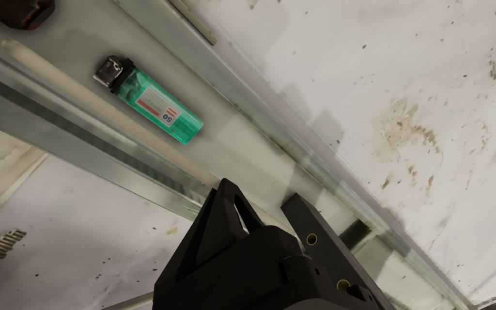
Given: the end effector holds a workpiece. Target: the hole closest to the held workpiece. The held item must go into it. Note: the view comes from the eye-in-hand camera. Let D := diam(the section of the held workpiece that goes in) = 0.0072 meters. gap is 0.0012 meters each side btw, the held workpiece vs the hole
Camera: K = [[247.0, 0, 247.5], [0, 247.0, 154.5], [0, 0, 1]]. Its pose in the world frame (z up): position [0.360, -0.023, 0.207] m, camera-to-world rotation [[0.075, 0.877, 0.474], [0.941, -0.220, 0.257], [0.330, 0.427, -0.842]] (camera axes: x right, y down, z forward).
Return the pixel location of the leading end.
(292, 234)
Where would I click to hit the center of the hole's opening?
(311, 239)
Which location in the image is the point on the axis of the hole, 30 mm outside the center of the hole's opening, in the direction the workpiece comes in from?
(294, 227)
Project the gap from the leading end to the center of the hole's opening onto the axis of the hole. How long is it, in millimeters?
31.4 mm
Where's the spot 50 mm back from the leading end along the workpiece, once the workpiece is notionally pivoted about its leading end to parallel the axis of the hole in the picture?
(255, 211)
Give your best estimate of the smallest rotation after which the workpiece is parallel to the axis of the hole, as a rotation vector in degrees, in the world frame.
[-1, 1, 1]
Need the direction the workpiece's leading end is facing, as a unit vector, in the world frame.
[0.77, 0.64, 0.03]
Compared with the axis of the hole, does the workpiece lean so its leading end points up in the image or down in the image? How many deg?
Down, 1.1°
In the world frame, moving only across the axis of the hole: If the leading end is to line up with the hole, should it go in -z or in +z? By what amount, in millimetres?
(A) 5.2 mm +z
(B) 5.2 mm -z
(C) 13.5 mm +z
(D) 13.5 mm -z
B
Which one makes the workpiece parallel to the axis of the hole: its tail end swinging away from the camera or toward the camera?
Toward
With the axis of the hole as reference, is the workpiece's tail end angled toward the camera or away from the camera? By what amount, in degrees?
Away, 1.6°
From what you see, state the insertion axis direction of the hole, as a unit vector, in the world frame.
[0.77, 0.64, 0.00]
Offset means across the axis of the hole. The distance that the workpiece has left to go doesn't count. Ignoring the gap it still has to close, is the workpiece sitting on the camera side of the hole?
Yes
